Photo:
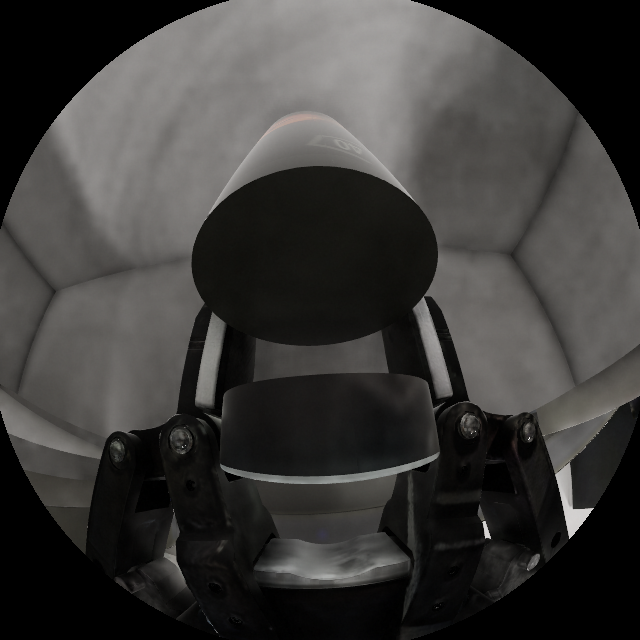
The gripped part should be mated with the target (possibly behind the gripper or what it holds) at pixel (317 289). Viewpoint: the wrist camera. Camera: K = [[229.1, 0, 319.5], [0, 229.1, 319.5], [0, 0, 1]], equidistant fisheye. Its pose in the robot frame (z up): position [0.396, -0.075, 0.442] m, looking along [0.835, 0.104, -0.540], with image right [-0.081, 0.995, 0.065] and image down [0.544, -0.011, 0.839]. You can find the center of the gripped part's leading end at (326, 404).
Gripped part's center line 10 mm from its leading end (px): (329, 453)
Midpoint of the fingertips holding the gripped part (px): (318, 289)
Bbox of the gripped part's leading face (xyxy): [223, 372, 428, 417]
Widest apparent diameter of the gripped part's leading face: 205 px
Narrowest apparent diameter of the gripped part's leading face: 43 px
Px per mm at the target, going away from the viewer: 4.0
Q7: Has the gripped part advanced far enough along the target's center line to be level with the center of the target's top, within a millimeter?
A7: No
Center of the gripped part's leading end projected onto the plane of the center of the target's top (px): (321, 341)
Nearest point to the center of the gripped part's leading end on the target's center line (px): (323, 377)
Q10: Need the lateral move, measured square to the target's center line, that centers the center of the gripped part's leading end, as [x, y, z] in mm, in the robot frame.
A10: [-17.9, -2.3, 0.0]
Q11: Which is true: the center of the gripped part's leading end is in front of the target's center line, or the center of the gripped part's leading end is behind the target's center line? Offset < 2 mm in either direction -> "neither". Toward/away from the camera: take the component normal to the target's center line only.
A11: Behind
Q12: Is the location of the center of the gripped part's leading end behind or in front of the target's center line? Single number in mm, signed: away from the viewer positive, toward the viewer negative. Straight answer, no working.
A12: 18.0
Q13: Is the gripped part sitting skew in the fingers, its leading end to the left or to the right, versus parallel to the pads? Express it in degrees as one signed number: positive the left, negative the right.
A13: 0
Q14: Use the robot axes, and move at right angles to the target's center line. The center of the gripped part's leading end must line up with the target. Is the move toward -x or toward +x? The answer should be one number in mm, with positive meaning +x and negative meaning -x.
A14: -17.9
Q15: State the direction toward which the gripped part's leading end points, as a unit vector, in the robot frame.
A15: [-0.02, 0.02, -1.00]
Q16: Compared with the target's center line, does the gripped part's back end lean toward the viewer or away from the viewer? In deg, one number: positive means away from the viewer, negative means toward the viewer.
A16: 1
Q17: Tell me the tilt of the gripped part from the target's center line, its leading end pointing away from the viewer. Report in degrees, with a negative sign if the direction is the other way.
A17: -1
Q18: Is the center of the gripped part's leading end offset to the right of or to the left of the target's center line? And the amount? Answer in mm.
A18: 0.1 mm right
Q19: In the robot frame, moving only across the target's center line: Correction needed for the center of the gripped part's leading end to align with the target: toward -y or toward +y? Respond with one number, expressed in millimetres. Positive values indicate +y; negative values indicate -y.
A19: -2.3
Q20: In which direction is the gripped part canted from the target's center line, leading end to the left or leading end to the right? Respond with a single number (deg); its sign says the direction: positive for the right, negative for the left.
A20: 1
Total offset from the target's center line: 18.0 mm
